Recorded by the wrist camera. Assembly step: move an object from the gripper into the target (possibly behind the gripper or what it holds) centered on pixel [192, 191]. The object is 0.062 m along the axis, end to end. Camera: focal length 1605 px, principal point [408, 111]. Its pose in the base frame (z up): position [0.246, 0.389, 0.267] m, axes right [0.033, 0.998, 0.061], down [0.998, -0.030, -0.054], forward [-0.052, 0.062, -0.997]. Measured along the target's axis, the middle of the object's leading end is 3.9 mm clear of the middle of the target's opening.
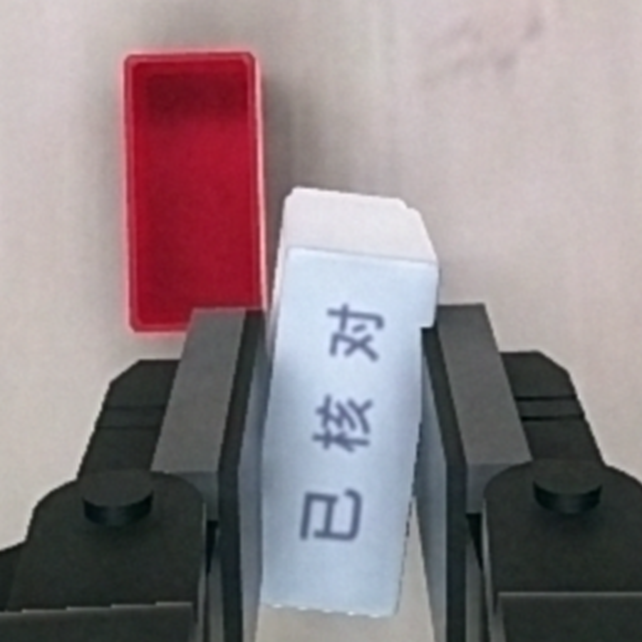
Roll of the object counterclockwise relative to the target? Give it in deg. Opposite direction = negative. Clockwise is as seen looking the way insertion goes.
-9
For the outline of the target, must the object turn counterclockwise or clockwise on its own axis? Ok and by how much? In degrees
counterclockwise, 9 deg
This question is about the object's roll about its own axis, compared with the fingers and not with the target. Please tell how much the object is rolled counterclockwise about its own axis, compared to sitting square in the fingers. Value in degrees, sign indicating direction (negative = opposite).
-8
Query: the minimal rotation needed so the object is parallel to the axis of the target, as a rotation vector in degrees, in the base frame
[0, -5, 0]
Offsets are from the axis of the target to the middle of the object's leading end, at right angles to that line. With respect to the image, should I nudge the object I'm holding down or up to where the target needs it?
up
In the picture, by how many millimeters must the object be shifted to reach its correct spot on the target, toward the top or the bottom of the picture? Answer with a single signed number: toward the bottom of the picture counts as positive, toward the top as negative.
-17.3 mm
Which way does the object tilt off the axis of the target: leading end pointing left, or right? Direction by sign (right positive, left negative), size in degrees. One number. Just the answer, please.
0
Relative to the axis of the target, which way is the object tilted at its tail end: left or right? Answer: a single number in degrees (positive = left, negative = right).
0
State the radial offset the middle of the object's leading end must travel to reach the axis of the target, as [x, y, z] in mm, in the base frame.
[-17.9, -18.1, 0.0]
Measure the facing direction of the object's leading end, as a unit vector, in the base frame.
[-0.09, 0.00, -1.00]
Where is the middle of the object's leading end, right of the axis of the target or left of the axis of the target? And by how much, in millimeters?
right, 18.6 mm
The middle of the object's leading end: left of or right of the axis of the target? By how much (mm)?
right, 18.6 mm
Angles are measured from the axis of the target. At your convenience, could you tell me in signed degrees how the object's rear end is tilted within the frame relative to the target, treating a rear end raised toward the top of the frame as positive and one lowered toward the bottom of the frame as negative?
-5°
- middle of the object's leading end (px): [332, 323]
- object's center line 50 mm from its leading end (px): [338, 406]
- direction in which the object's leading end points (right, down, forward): [-0.06, -0.03, 1.00]
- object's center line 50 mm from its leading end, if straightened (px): [339, 362]
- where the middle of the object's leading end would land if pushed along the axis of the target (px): [332, 321]
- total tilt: 5 deg
